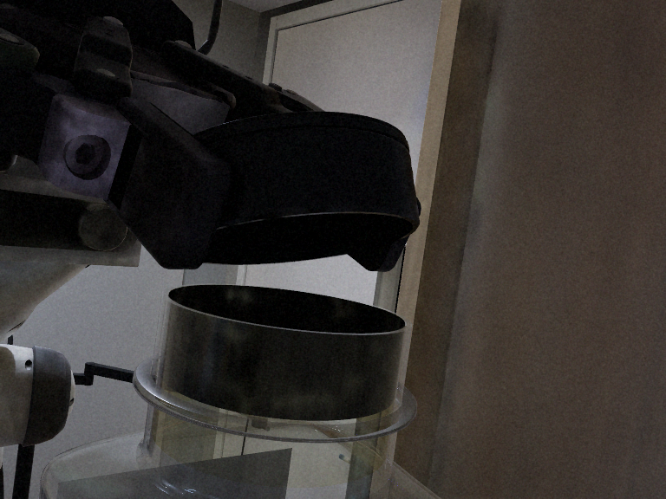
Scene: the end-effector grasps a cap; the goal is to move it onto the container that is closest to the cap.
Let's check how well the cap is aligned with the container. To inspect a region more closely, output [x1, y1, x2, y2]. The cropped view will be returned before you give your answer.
[60, 89, 470, 499]
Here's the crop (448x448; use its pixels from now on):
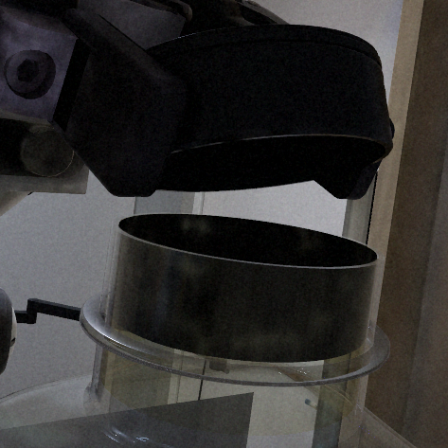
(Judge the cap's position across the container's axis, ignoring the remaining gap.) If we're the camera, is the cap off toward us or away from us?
away from us
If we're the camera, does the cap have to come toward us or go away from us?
toward us
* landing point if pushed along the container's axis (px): (250, 226)
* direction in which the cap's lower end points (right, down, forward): [0.11, 0.98, -0.17]
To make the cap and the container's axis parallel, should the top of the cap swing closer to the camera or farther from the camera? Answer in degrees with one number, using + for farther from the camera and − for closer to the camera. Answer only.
-14.0
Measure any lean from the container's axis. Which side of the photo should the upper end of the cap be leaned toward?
The right.
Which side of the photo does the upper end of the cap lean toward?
The left.
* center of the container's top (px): (250, 236)
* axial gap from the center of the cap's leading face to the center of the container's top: 12.4 mm
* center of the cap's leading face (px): (258, 167)
